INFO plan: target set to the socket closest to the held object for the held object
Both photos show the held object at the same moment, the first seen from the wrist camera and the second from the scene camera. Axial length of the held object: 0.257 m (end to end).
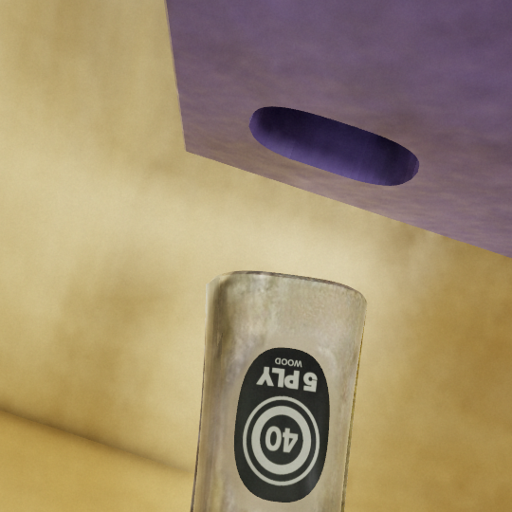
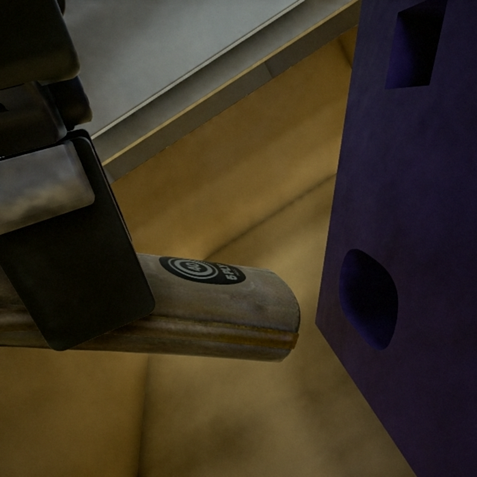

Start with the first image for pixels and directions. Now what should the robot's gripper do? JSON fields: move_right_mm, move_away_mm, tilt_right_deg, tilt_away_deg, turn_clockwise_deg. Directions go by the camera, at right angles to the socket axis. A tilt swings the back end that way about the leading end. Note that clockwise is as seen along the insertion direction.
{"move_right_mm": 0.0, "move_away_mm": -4.8, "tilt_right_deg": -10, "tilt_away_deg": 15, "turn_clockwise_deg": 0}
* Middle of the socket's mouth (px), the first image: [332, 148]
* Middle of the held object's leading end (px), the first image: [286, 294]
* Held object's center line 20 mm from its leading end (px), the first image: [275, 389]
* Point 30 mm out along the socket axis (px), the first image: [290, 280]
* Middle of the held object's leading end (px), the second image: [273, 312]
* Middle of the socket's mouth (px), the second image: [364, 296]
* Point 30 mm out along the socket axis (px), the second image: [281, 299]
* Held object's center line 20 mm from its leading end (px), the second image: [218, 306]
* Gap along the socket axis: 32.3 mm
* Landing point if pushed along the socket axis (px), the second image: [362, 308]
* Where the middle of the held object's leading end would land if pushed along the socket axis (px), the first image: [329, 156]
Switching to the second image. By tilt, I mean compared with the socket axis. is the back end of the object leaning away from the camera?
no
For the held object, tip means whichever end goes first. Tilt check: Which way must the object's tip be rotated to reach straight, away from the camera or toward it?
The tip must be rotated 16° toward the camera.
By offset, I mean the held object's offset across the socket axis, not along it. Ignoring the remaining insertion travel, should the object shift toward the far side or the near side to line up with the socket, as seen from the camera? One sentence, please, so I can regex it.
It should shift toward the near side.
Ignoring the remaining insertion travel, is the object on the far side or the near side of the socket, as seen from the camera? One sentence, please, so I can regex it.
It is on the far side.
